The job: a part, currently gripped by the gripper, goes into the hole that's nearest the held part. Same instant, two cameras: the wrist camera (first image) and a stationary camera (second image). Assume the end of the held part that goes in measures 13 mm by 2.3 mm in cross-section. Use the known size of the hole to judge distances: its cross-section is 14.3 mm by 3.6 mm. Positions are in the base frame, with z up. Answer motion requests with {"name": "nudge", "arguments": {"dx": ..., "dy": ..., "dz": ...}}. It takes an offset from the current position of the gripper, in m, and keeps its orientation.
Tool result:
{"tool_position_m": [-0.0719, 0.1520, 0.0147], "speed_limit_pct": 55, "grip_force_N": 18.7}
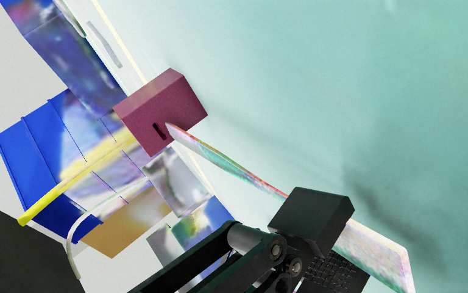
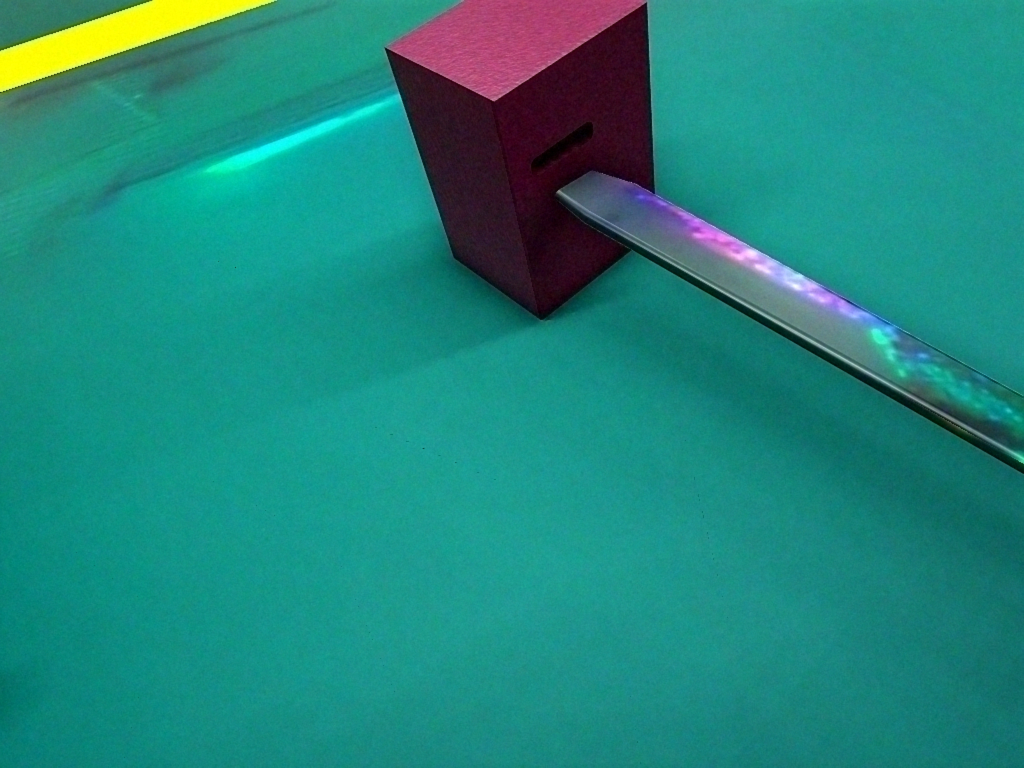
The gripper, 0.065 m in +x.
{"name": "nudge", "arguments": {"dx": 0.0650, "dy": 0.0000, "dz": 0.0000}}
